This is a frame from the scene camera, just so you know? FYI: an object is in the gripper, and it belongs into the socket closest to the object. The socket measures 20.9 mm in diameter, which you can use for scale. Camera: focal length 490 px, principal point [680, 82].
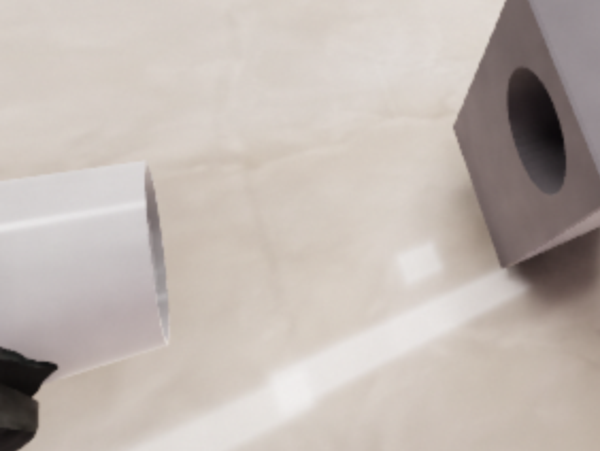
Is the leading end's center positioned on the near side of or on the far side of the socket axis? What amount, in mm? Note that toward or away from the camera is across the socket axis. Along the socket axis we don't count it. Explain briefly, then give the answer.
Leading end at [157, 250], socket at [534, 131]
Gap along the axis ≈ 42.5 mm
Pushed straight in, it lands at [535, 141]
Its miss has a component of 1.6 px to the far side
Scale that way ≈ 2.31 px/mm
Offset = 1.6 / 2.31 = 0.7 mm
Final answer: 0.7 mm to the far side
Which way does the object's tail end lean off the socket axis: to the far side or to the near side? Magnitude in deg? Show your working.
If it were straight, the object would be seen about 100° from end-on
It's seen about 93° from end-on
Its tail end leans 100 - 93 = 7° to the near side, so its leading end points to the far side
Final answer: 7 deg to the near side
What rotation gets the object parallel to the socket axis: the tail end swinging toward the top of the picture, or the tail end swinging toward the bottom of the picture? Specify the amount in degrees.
5 deg down
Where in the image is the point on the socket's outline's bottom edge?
[551, 195]
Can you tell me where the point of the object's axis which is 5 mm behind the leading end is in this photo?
[84, 267]
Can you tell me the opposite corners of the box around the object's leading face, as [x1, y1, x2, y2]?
[144, 160, 169, 344]
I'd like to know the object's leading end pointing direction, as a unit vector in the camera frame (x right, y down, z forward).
[0.70, -0.09, 0.71]
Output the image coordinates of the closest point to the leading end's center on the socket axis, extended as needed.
[152, 237]
